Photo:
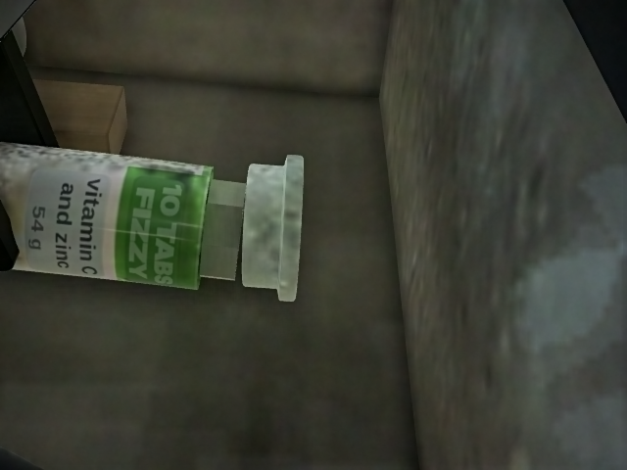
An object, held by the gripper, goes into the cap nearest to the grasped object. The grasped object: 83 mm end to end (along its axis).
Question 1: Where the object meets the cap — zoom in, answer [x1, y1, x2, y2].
[0, 90, 340, 430]
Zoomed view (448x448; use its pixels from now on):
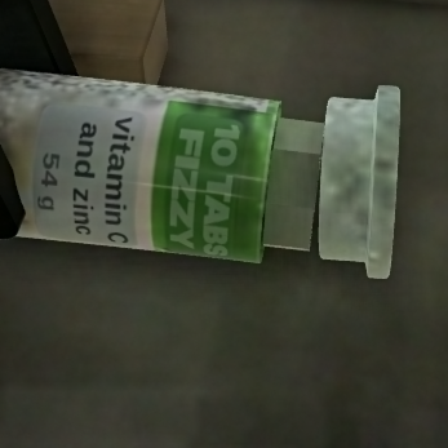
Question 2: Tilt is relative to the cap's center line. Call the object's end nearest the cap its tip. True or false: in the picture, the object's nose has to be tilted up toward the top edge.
True
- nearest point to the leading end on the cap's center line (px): [317, 177]
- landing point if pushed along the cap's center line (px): [325, 188]
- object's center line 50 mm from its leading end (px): [30, 154]
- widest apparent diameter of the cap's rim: 152 px
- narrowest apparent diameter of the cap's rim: 8 px
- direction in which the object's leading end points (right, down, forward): [0.99, 0.12, 0.10]
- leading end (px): [317, 188]
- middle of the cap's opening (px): [325, 178]
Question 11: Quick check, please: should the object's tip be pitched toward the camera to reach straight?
Yes
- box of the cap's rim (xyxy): [320, 101, 331, 253]
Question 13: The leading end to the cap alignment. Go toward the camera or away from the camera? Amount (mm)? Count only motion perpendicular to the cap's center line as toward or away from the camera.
Hard to tell from this view: probably between 5 mm toward and 14 mm away. A closer look or another angle would help.
